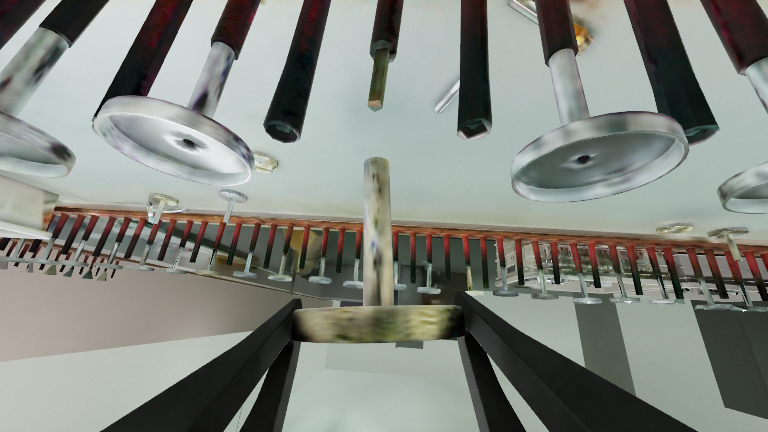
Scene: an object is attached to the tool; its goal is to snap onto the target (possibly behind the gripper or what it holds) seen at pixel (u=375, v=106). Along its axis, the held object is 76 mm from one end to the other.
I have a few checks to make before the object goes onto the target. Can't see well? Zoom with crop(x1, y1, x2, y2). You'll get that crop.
crop(280, 50, 460, 230)
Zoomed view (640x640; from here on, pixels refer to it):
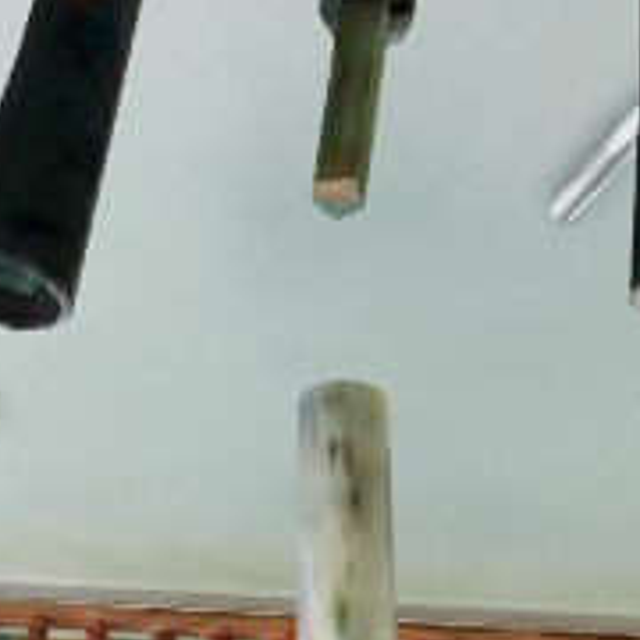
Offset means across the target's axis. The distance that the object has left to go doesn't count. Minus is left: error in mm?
3.5 mm
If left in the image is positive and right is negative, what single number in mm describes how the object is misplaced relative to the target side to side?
-3.5 mm
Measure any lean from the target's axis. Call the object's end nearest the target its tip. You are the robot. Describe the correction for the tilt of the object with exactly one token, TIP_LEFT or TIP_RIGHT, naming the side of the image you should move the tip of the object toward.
TIP_RIGHT
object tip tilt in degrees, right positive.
-5.2
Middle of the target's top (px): (338, 200)
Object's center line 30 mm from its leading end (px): (346, 611)
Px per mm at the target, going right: 6.7
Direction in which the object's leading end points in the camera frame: [-0.02, -0.94, 0.35]
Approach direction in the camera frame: [0.07, -0.94, 0.35]
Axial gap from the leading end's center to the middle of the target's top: 35.0 mm
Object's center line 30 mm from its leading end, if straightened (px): (324, 611)
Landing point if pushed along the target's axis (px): (361, 203)
